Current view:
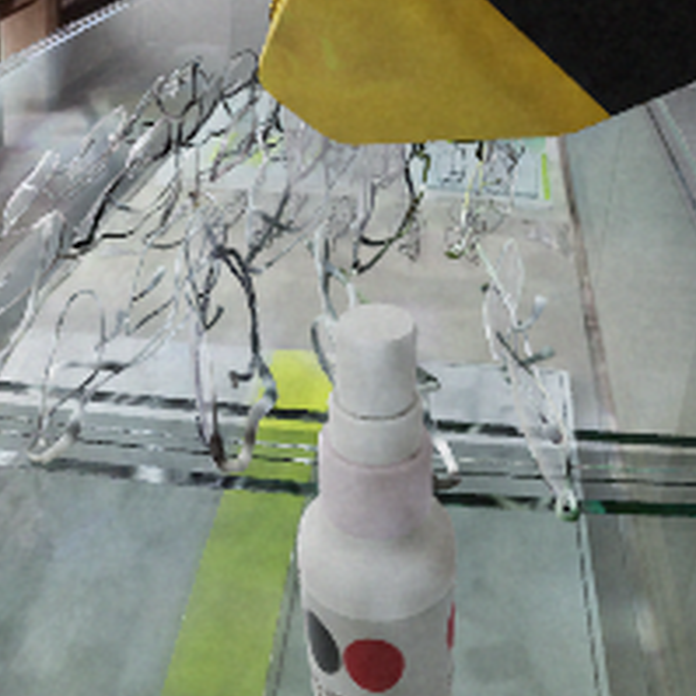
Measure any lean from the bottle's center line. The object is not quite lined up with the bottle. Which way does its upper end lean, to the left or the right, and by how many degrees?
To the left, 5°

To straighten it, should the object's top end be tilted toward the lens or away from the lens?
Away from the lens, 7 degrees.

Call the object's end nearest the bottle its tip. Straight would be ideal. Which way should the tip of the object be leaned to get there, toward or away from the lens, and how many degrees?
Toward the lens, 7°

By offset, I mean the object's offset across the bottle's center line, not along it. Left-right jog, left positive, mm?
-5 mm

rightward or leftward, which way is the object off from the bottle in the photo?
leftward

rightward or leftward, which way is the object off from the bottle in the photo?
leftward
